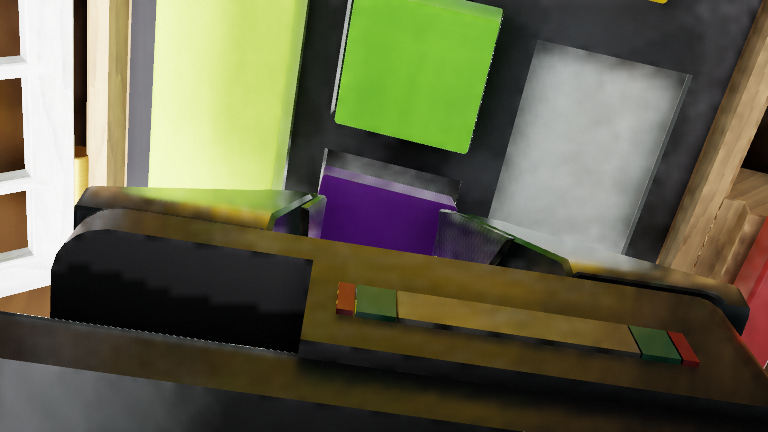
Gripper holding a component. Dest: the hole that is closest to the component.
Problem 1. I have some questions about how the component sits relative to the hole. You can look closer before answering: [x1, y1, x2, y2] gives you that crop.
[250, 130, 500, 380]
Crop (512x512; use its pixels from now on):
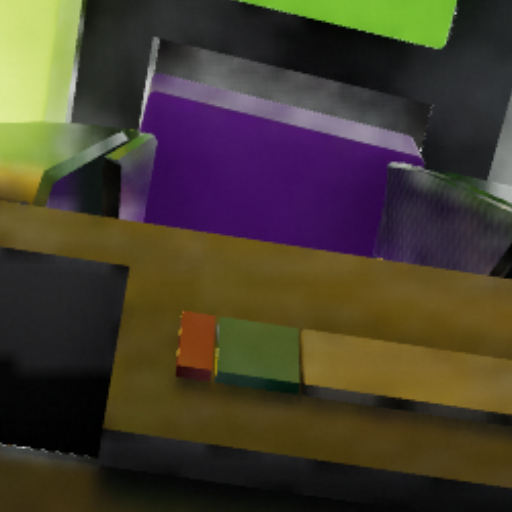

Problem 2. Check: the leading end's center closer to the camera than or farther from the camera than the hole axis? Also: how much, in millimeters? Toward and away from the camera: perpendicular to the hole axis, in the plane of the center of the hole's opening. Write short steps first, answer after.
Leading end at [251, 229], hole at [267, 192]
Gap along the axis ≈ 8.8 mm
Pushed straight in, it lands at [266, 188]
Its miss has a component of 3.2 px closer to the camera
Scale that way ≈ 8.06 px/mm
Offset = 3.2 / 8.06 = 0.4 mm
Answer: Closer, 0.4 mm

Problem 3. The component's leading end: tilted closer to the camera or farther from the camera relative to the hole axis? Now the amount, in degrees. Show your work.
If it were straight, the component would be seen about 32° from end-on
It's seen about 15° from end-on
Its tail end leans 32 - 15 = 17° closer to the camera, so its leading end points farther from the camera
Answer: Farther, 17°

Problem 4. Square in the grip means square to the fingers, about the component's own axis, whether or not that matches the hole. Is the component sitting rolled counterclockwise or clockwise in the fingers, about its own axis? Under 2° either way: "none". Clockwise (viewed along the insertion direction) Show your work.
Across its leading end, its midline runs from [121, 198] to [379, 260]
Square in the fingers, that would run from [119, 209] to [381, 249]
So it's rolled about 5° clockwise
Answer: Clockwise

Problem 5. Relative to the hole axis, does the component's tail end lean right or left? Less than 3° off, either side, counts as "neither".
Right

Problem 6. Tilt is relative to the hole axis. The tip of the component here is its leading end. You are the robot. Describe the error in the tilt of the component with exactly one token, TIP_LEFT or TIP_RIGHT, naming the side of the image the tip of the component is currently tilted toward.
TIP_LEFT

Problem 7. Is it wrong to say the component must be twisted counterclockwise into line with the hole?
No

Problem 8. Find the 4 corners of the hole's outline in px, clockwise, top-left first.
[152, 35], [434, 104], [374, 338], [114, 273]

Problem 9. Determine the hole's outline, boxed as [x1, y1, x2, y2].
[114, 35, 434, 338]
